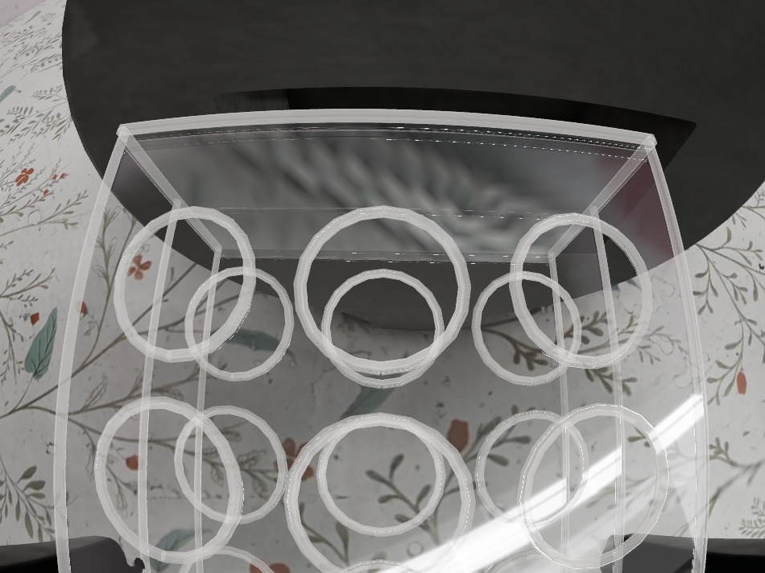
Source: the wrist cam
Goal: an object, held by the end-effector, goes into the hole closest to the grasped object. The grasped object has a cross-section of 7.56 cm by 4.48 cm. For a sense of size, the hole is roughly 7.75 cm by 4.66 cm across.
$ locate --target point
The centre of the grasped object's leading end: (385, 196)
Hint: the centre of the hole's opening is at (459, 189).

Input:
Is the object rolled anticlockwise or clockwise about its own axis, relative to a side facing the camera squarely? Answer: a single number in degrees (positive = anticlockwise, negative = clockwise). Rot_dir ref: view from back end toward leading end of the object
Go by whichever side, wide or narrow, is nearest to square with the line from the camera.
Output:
0
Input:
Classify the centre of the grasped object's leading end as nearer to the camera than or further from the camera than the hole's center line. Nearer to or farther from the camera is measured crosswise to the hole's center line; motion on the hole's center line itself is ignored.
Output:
nearer
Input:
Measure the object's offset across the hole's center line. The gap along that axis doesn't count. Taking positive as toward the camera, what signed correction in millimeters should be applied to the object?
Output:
-5.2 mm
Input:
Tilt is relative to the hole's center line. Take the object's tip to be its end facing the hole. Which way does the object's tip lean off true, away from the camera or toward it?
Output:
Toward
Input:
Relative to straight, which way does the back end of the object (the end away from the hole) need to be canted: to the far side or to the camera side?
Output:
Camera side
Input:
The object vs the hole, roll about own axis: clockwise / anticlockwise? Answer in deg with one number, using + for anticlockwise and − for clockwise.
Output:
0
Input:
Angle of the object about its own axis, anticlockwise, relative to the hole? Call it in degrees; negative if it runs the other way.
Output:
0
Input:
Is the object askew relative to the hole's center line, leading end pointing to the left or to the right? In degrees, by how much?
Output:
1° right
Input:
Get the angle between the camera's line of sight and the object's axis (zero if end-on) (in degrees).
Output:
60
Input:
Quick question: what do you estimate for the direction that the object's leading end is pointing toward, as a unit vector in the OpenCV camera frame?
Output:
[0.01, -0.94, 0.35]
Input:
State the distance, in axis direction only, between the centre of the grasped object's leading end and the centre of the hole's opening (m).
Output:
0.0046
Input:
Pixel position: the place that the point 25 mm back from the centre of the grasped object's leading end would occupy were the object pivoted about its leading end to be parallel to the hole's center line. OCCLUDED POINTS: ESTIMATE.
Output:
(383, 343)
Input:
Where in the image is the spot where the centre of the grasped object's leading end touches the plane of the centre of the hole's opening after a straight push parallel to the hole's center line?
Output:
(385, 174)
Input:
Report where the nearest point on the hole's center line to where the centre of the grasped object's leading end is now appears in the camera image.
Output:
(461, 210)
